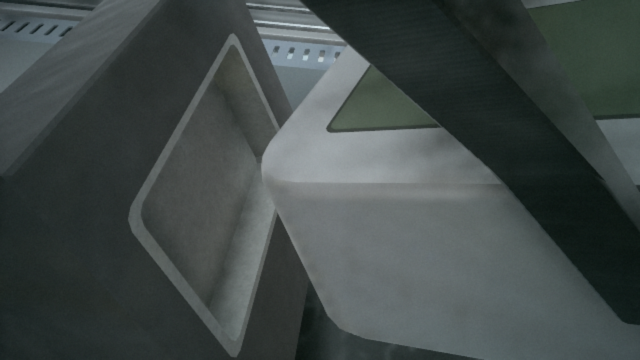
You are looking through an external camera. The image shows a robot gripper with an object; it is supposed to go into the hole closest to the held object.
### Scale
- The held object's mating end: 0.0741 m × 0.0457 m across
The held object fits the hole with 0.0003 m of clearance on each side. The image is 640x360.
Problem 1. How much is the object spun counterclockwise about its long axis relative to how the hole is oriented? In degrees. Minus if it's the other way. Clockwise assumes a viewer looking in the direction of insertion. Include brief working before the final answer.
Across its leading end, its midline runs from (313, 82) to (365, 222)
Matched to the hole, that would run from (311, 85) to (366, 219)
So it's rolled about 4° clockwise
Answer: -4

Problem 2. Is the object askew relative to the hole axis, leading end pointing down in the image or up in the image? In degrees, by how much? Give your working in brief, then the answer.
Leading end at (341, 158)
50 mm back along its center line: (555, 154)
If it were straight, that would be at (552, 119)
The difference has a component of 33.9 px down in the image
At about 4.63 px/mm, that's 33.9 / 4.63 = 7.3 mm
Its tail end leans asin(7.3 / 50) = 8° that way, so its leading end points up in the image
Answer: up, 8°

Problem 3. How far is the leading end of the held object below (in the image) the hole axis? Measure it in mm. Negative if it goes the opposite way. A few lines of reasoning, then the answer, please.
Leading end at (341, 158), hole at (234, 178)
Gap along the axis ≈ 30.7 mm
Pushed straight in, it lands at (235, 178)
Its miss has a component of 0.9 px down in the image
Scale that way ≈ 3.66 px/mm
Offset = 0.9 / 3.66 = 0.2 mm
Answer: 0.2

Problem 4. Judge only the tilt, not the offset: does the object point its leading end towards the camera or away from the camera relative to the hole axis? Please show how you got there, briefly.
If it were straight, the object would be seen about 75° from end-on
It's seen about 62° from end-on
Its tail end leans 75 - 62 = 13° towards the camera, so its leading end points away from the camera
Answer: away
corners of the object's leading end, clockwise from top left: (358, 26), (397, 158), (322, 307), (250, 159)
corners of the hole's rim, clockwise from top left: (233, 40), (289, 157), (236, 346), (135, 215)
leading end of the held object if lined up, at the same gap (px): (341, 157)
